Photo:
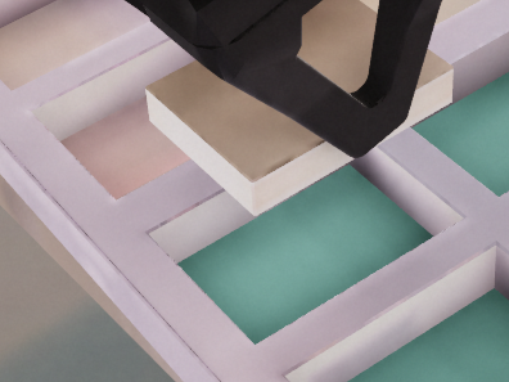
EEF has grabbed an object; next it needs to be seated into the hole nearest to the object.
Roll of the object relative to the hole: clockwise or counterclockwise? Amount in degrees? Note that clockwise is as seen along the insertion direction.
1° counterclockwise
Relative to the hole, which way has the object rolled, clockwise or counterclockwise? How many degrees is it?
1° counterclockwise
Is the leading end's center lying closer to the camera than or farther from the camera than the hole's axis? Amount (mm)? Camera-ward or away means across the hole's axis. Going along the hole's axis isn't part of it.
8 mm farther
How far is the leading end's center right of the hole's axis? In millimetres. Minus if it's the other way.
1
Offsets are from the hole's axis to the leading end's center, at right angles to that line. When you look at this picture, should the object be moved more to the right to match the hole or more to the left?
left
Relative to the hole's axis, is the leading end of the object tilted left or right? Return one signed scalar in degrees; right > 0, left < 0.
-1
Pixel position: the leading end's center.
(299, 111)
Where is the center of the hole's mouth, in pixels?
(304, 225)
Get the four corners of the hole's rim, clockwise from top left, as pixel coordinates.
(146, 233), (347, 119), (465, 217), (254, 346)
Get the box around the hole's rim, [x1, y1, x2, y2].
[146, 119, 465, 346]
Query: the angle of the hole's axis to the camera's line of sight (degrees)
43
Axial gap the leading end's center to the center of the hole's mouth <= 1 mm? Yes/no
No
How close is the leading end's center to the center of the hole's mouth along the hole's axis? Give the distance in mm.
26 mm
